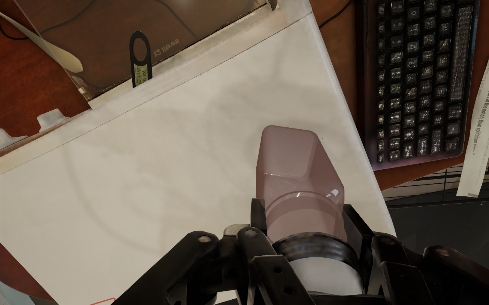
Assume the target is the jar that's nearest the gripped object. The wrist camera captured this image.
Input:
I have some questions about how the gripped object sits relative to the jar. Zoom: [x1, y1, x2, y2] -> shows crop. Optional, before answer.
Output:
[240, 165, 380, 305]
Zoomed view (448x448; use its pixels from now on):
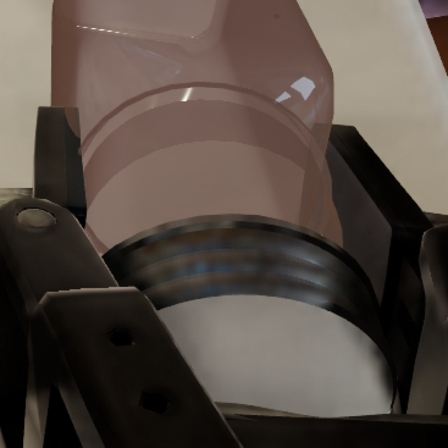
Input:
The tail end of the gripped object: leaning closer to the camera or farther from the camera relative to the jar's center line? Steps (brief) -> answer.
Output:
If it were straight, the gripped object would be seen about 44° from end-on
It's seen about 51° from end-on
Its tail end leans 51 - 44 = 7° farther from the camera, so its leading end points closer to the camera
=> Farther
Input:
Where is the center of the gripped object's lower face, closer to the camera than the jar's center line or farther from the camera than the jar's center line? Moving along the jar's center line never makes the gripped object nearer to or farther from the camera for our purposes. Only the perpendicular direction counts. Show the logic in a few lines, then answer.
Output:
Leading end at (218, 324), jar at (209, 252)
Gap along the axis ≈ 3.2 mm
Pushed straight on, it lands at (216, 308)
Its miss has a component of 56.7 px farther from the camera
Scale that way ≈ 5.54 px/mm
Offset = 56.7 / 5.54 = 10.2 mm
=> Farther
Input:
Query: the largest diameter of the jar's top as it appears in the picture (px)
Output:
264
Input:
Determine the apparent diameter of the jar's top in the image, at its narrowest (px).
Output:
210
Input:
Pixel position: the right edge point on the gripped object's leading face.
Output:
(379, 310)
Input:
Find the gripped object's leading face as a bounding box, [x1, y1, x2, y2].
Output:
[66, 213, 377, 420]
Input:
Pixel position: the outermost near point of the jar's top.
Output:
(192, 141)
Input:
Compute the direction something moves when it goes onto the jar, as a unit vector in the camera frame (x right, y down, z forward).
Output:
[0.08, -0.39, 0.92]
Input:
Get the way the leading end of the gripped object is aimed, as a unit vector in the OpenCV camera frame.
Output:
[0.06, -0.51, 0.86]
